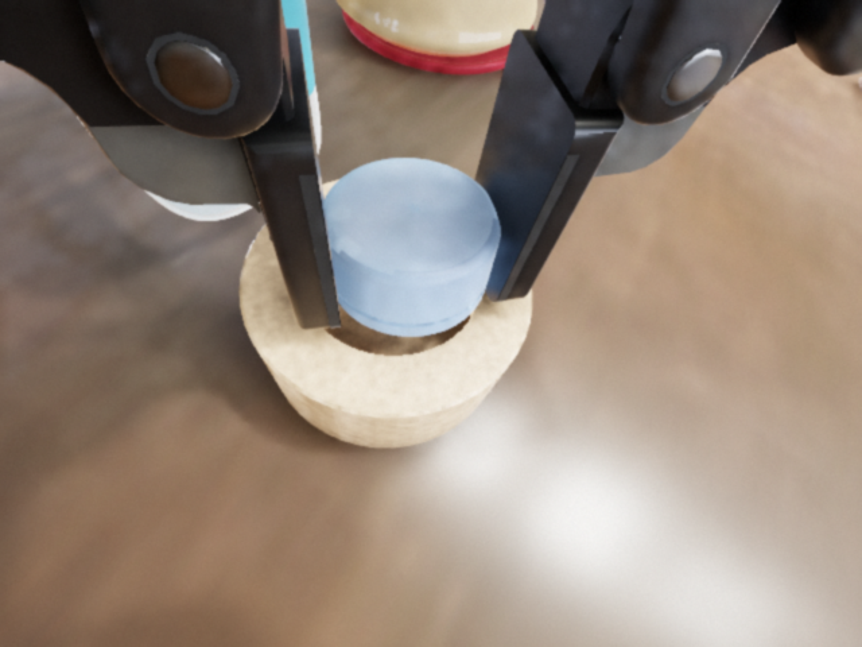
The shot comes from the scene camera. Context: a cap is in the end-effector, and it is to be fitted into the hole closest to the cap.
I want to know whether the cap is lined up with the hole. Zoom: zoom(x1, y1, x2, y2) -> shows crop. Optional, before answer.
zoom(250, 140, 650, 540)
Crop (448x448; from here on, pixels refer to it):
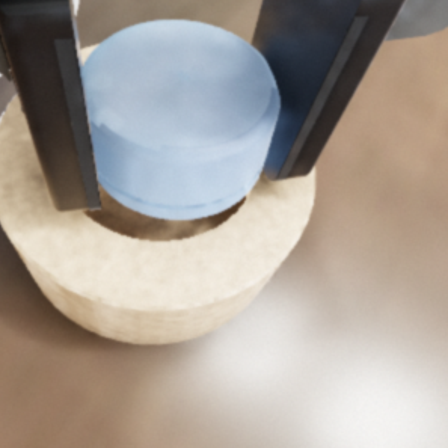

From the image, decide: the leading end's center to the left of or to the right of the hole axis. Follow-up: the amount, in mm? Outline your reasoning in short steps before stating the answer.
Leading end at (177, 147), hole at (159, 149)
Gap along the axis ≈ 2.2 mm
Pushed straight in, it lands at (176, 154)
Its miss has a component of 16.8 px right
Scale that way ≈ 5.51 px/mm
Offset = 16.8 / 5.51 = 3.0 mm
Answer: Right, 3.0 mm

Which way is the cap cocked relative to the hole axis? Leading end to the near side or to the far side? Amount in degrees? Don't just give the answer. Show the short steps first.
Leading end at (177, 147)
10 mm back along its center line: (179, 105)
If it were straight, that would be at (181, 109)
The difference has a component of 3.6 px to the far side
At about 4.85 px/mm, that's 3.6 / 4.85 = 0.7 mm
Its back end leans asin(0.7 / 10) = 4° that way, so its leading end points to the near side
Answer: Near side, 4°

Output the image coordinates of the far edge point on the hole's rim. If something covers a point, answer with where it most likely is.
(167, 76)

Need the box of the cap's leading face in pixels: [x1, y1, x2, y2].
[87, 86, 262, 221]

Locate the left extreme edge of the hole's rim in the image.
(57, 138)

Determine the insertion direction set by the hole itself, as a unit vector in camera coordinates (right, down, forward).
[-0.12, 0.48, 0.87]

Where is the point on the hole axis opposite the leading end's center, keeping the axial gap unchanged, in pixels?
(160, 142)
